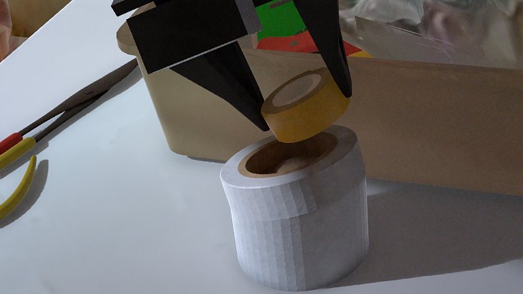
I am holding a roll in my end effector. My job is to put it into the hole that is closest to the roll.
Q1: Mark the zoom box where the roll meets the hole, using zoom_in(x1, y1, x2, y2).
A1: zoom_in(190, 20, 430, 260)
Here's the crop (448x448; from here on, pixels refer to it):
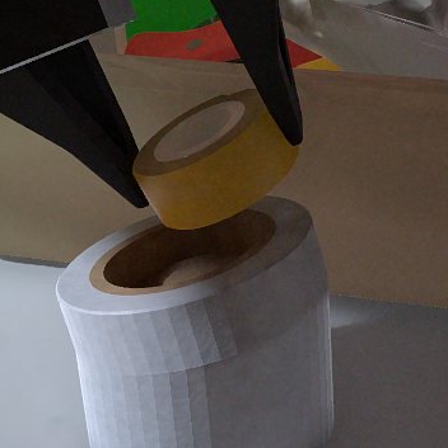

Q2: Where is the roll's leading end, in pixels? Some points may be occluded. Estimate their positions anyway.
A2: (231, 185)

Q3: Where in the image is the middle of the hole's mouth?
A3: (181, 250)

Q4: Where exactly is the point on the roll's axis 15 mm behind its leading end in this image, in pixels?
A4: (205, 141)

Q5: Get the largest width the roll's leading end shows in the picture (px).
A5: 156 px

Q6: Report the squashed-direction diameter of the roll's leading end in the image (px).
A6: 57 px

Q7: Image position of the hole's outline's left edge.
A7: (103, 274)

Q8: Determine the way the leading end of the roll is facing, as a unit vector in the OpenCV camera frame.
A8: [0.49, 0.79, 0.36]

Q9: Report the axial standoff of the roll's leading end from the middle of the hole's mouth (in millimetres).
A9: 8.1 mm

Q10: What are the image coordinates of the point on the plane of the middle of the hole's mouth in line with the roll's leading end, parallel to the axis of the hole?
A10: (239, 211)

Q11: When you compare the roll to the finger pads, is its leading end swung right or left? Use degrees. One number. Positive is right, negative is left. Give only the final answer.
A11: +5

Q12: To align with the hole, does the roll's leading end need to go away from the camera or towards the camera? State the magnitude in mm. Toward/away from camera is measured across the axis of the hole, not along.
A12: towards, 16.2 mm

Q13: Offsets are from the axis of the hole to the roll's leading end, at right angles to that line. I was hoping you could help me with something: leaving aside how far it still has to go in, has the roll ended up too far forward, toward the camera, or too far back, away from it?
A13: back

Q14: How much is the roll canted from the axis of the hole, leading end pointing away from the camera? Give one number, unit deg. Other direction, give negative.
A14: +3

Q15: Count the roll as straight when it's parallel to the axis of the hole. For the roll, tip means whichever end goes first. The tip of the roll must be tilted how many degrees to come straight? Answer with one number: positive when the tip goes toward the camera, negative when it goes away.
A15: +3°

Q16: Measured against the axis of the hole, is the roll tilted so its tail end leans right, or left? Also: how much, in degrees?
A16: left, 13°

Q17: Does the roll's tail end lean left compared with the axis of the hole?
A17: yes
